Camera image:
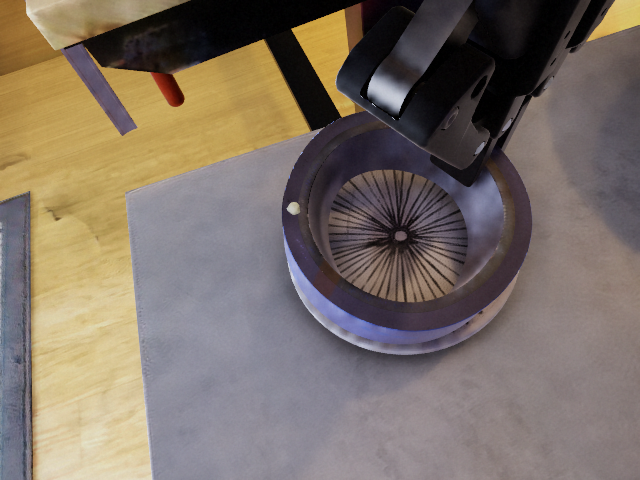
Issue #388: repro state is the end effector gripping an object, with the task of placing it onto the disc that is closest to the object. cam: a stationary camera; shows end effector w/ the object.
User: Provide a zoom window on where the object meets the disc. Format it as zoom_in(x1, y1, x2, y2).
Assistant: zoom_in(210, 70, 600, 460)
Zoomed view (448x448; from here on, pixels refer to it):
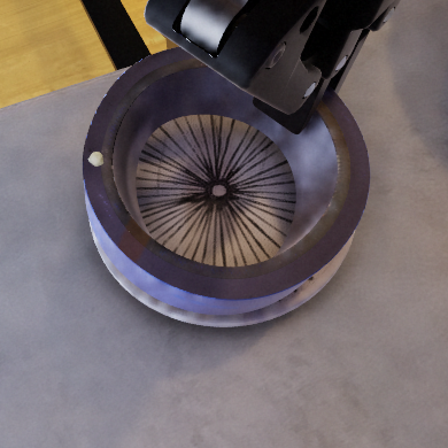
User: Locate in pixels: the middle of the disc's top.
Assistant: [217, 191]
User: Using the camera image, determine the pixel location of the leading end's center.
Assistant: [211, 184]
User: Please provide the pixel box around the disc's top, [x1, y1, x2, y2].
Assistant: [88, 88, 356, 322]
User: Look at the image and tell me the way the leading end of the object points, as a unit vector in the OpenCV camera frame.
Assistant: [0.04, 0.37, 0.93]
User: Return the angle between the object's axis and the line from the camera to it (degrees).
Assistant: 24
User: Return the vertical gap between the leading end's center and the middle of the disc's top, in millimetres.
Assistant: 8.4
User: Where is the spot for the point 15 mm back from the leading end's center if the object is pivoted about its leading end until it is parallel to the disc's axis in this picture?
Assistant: [211, 162]
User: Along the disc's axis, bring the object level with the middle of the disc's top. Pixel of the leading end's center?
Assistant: [211, 194]
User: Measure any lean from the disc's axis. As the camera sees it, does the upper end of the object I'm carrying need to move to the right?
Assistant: No
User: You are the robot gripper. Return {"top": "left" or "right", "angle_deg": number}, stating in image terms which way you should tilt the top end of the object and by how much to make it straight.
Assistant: {"top": "left", "angle_deg": 6}
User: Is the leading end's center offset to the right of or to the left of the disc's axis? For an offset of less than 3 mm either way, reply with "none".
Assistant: none
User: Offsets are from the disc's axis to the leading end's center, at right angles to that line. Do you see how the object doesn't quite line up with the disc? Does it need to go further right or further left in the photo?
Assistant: It needs to go further right.
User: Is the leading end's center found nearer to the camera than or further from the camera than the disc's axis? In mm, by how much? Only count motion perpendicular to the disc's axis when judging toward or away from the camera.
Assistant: 1.7 mm nearer
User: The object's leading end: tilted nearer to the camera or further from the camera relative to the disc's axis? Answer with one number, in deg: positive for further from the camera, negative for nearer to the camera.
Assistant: 7
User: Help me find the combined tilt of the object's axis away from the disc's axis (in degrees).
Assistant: 9
